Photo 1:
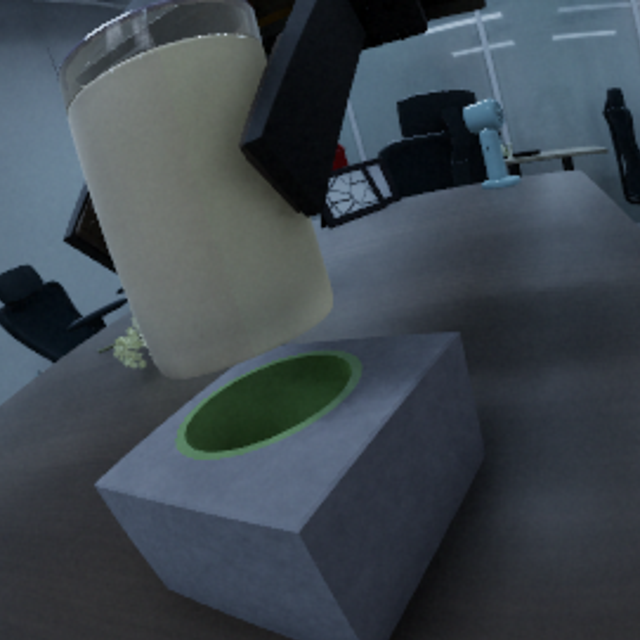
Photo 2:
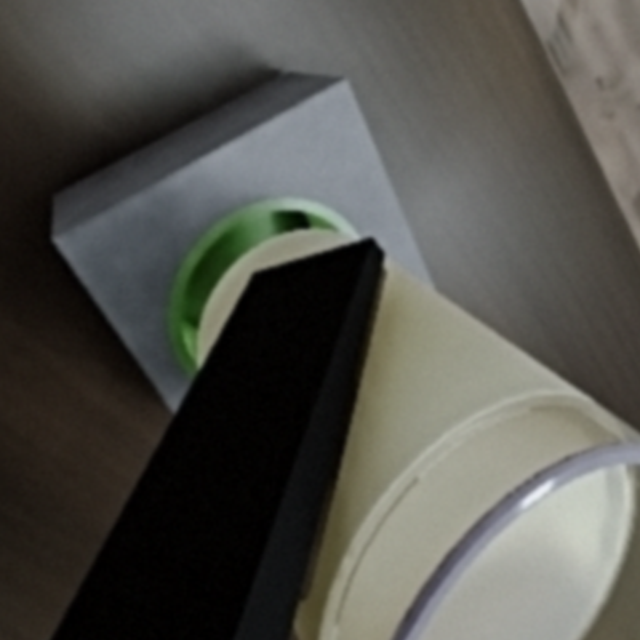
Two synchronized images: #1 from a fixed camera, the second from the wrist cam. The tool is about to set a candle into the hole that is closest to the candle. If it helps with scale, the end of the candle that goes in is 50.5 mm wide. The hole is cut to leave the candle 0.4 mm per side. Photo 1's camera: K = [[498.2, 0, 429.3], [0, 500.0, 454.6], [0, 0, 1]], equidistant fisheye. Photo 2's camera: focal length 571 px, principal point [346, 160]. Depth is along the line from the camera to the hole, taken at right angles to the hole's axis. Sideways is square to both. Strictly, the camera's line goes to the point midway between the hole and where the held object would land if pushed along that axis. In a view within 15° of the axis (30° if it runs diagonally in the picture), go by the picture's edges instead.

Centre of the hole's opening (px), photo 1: [265, 397]
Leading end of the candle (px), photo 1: [247, 336]
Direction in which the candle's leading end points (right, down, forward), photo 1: [0.22, 0.81, 0.54]
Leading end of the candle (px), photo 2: [300, 325]
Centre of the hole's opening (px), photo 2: [278, 301]
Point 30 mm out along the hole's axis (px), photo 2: [323, 353]
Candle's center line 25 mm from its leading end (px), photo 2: [343, 380]
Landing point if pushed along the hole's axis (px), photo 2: [273, 295]
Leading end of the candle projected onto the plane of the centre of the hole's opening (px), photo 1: [272, 396]
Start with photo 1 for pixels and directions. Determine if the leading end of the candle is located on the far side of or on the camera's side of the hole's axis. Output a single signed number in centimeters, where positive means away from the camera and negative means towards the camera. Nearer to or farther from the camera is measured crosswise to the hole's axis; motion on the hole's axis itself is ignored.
-0.2
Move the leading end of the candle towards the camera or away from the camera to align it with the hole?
Away
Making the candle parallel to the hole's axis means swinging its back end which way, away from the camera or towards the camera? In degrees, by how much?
Towards, 1°
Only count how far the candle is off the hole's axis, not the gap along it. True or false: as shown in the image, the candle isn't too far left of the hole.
True
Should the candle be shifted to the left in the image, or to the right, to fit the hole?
It should be shifted to the left.
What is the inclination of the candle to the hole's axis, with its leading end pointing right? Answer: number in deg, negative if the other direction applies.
-1
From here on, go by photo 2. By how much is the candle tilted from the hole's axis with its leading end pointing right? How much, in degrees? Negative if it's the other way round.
1
